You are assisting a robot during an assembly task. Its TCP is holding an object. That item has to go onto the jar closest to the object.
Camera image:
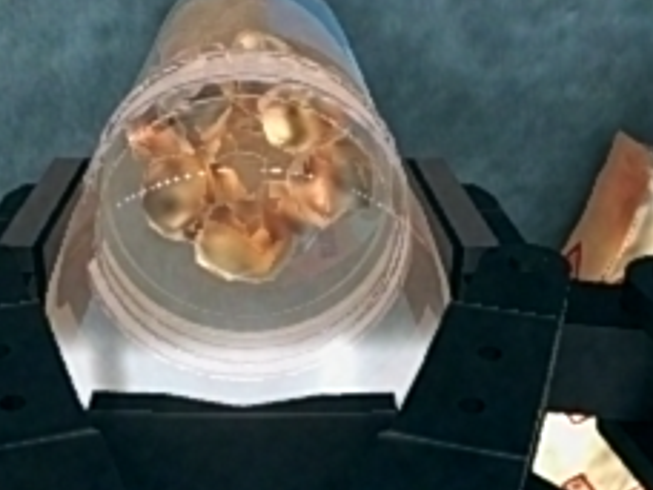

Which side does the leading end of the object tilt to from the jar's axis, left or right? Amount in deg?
Left, 0.9 degrees

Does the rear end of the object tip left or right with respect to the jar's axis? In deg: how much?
Right, 0.9 degrees

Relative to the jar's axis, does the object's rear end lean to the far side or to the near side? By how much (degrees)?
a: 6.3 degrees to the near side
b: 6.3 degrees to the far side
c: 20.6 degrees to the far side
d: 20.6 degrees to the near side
b

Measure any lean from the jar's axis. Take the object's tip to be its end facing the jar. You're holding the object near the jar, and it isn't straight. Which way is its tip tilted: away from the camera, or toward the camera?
toward

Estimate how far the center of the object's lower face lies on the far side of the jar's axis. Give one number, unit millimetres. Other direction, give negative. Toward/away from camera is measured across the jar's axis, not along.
0
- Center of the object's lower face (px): (248, 281)
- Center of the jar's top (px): (245, 240)
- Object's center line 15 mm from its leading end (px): (248, 345)
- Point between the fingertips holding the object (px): (249, 217)
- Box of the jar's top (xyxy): [74, 72, 417, 382]
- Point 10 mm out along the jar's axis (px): (244, 269)
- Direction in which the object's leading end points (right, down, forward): [0.01, -0.34, 0.94]
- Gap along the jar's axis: 13 mm
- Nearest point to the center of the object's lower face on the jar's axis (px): (243, 279)
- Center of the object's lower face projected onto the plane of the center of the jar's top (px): (249, 242)
